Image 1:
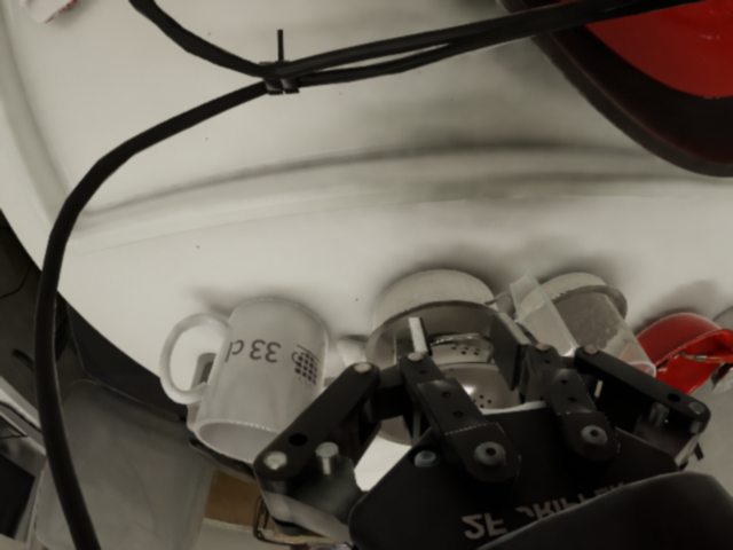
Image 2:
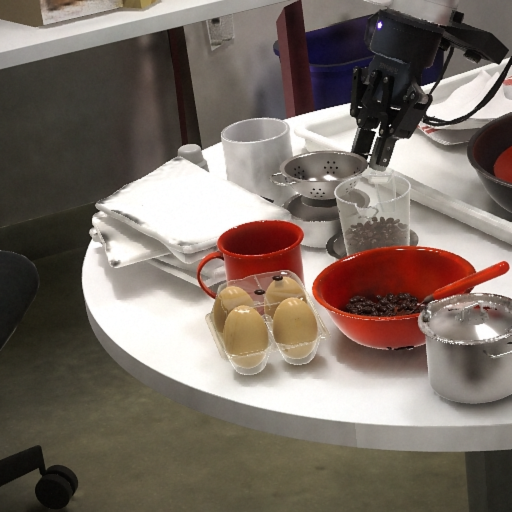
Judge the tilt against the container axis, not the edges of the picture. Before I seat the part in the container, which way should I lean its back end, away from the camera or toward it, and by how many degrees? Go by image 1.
Away from the camera, by 3 degrees.
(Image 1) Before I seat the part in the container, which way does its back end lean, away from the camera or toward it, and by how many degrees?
Toward the camera, by 3 degrees.
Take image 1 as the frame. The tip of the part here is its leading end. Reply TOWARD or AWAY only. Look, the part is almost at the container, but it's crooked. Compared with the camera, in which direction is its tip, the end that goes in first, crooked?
AWAY
